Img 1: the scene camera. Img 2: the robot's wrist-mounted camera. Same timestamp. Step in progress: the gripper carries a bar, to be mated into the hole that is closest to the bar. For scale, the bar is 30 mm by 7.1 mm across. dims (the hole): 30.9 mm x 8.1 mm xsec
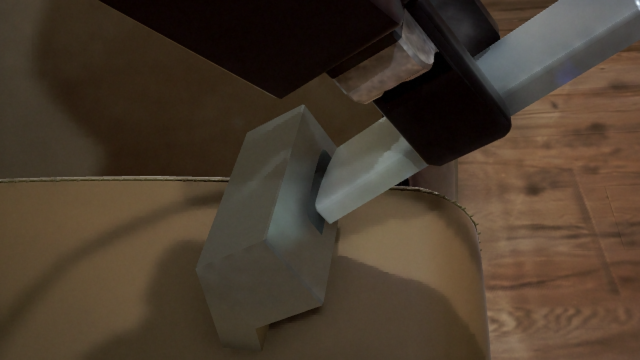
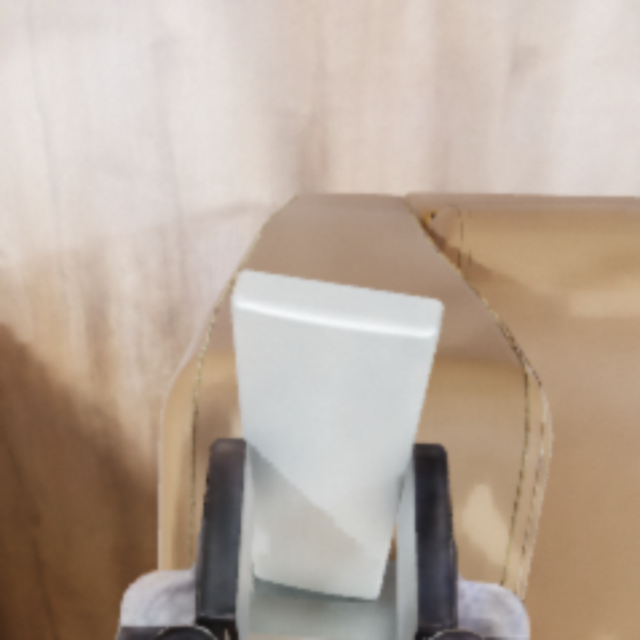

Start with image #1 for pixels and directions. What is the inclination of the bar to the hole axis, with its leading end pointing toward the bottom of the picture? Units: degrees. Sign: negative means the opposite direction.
+8
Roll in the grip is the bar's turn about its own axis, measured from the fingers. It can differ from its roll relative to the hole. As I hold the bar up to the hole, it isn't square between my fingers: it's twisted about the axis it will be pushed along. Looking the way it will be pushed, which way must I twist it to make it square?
Counterclockwise
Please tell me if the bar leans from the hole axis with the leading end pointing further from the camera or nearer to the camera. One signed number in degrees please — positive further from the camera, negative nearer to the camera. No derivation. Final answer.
+6
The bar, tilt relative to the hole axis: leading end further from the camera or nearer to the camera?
Further
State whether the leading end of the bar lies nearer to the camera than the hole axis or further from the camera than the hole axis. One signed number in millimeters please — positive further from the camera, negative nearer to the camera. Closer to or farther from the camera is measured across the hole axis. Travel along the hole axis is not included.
-0.9
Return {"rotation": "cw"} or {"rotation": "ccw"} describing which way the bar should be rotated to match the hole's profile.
{"rotation": "ccw"}
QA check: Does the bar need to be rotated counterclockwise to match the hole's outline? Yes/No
Yes
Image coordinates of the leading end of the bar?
[331, 183]
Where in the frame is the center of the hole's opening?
[321, 187]
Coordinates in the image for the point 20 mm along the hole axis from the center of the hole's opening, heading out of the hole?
[383, 160]
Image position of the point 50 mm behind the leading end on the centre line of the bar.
[483, 86]
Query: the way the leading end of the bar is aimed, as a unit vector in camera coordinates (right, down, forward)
[-0.72, 0.46, 0.52]
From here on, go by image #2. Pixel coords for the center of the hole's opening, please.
[313, 586]
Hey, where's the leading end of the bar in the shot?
[316, 579]
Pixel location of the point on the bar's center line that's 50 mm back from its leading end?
[325, 460]
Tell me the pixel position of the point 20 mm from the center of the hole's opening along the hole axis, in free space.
[316, 534]
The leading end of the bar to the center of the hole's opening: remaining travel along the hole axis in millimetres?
3.6 mm
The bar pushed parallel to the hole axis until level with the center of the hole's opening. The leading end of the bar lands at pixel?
[316, 588]
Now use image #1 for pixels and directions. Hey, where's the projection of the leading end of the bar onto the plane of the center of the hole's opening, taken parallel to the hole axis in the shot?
[320, 187]
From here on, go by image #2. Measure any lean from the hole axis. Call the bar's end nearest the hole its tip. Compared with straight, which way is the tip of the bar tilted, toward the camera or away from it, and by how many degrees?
Away from the camera, 9°
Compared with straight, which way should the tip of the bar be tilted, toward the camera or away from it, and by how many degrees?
Toward the camera, 9°
